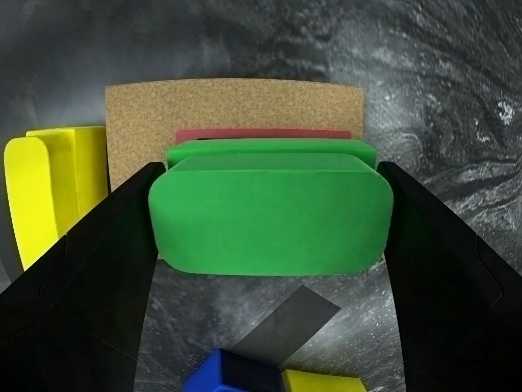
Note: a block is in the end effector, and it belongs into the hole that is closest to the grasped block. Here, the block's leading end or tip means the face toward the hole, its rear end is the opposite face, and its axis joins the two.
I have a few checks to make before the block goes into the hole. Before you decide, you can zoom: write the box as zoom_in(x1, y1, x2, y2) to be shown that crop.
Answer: zoom_in(150, 72, 470, 392)
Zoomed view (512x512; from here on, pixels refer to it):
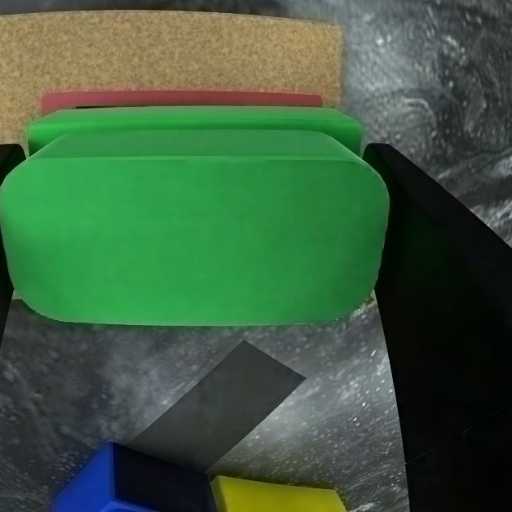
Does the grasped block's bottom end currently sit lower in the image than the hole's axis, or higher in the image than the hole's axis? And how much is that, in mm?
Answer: Higher, 2.1 mm
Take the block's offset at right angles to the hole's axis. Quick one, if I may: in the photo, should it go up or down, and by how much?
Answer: Down, 2.1 mm
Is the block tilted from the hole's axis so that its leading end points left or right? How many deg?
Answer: Right, 11 degrees
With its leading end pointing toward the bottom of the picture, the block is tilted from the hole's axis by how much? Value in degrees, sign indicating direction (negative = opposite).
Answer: -4
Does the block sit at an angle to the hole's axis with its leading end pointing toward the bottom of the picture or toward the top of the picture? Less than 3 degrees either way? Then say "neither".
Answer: Up
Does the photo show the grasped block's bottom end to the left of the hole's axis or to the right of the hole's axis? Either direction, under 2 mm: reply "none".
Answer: Left
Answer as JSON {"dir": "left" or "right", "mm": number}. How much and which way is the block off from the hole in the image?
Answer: {"dir": "left", "mm": 2.5}
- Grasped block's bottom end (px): [195, 174]
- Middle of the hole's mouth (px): [188, 164]
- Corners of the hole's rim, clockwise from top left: [69, 106], [298, 107], [291, 215], [75, 224]
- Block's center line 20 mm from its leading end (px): [194, 206]
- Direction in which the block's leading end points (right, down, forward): [0.05, -0.34, 0.94]
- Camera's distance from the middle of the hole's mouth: 12.2 cm
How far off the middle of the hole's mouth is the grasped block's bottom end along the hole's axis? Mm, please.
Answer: Can't tell exactly from nearly end-on: probably 15 to 29 mm. A side view would help.
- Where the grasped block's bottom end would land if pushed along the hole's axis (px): [180, 156]
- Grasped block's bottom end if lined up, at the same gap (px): [205, 183]
